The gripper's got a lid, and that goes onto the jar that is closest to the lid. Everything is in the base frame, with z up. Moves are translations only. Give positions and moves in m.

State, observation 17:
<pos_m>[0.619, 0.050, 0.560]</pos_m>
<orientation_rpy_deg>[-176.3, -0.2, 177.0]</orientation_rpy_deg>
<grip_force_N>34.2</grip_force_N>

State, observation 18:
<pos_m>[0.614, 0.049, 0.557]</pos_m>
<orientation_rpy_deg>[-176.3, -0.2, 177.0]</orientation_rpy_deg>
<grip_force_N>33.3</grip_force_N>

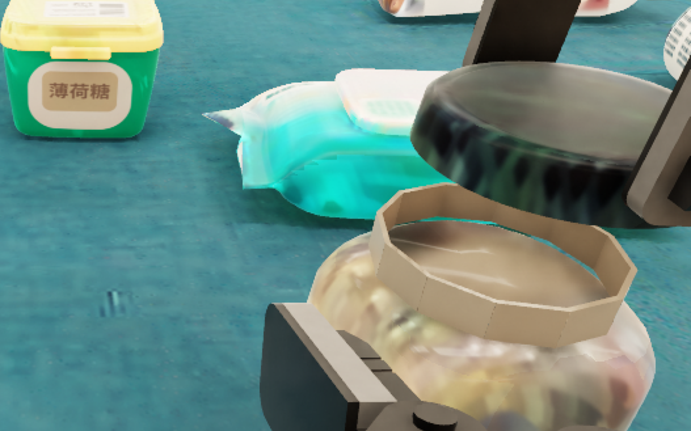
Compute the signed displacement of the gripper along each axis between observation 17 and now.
[-0.005, -0.001, -0.003]

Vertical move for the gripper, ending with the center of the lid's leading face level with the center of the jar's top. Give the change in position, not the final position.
[0.000, 0.000, -0.024]

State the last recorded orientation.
[-176.3, -0.2, 177.0]

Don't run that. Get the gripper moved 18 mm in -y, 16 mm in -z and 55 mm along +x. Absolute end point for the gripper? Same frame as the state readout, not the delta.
[0.669, 0.031, 0.541]
